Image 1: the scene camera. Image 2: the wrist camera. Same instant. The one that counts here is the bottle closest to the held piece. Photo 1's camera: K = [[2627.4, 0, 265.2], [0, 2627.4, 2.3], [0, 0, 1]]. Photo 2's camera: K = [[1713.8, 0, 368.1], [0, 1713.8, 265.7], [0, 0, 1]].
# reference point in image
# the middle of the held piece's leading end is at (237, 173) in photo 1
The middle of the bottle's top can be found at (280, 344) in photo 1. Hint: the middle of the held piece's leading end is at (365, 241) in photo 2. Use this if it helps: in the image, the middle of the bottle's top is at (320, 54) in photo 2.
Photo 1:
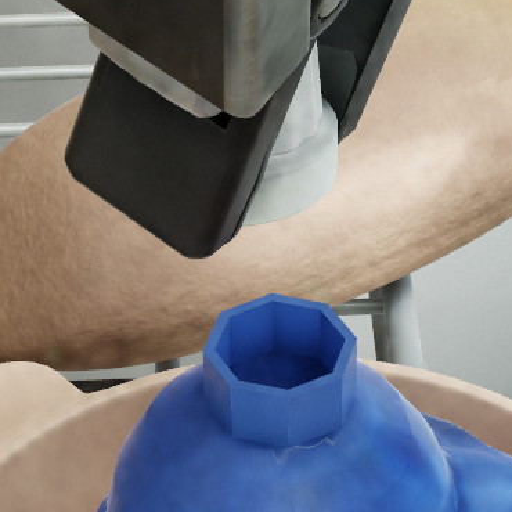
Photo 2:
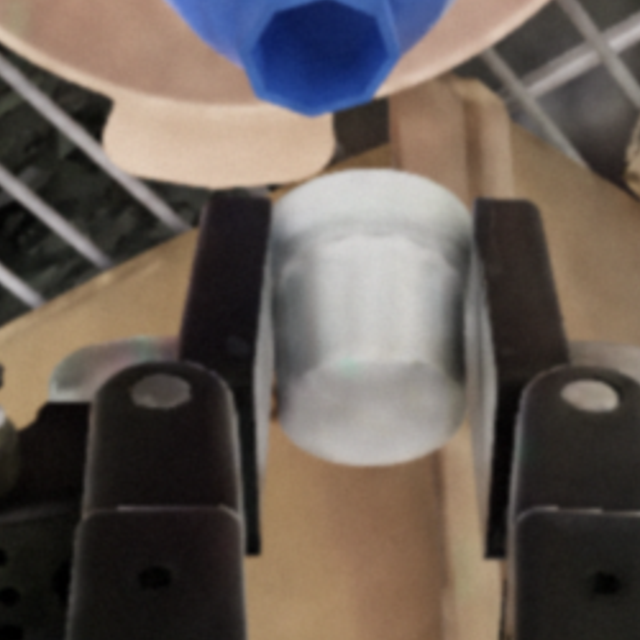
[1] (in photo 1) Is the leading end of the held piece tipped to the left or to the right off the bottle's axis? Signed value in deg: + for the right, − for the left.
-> 2
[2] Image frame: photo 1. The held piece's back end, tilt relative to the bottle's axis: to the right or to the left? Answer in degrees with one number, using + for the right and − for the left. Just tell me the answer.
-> -2
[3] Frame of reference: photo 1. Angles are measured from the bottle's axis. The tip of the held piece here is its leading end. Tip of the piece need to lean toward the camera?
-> No
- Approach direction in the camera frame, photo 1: [0.01, 0.82, 0.57]
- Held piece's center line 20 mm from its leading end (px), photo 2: (372, 391)
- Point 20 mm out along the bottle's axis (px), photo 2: (335, 166)
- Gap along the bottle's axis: 27.8 mm
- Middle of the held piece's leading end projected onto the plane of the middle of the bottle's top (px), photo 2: (342, 80)
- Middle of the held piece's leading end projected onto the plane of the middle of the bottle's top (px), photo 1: (240, 344)
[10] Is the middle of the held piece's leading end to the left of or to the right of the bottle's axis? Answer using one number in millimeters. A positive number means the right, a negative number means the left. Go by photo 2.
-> 2.2
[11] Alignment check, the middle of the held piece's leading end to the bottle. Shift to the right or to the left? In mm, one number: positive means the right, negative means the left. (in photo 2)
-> -2.2
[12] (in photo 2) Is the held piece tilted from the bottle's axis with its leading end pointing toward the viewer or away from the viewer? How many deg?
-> Toward, 5 degrees
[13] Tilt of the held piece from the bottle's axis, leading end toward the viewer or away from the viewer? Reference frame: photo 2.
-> Toward
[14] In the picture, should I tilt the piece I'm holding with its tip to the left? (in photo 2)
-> Yes
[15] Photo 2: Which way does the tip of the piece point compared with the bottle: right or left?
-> Right
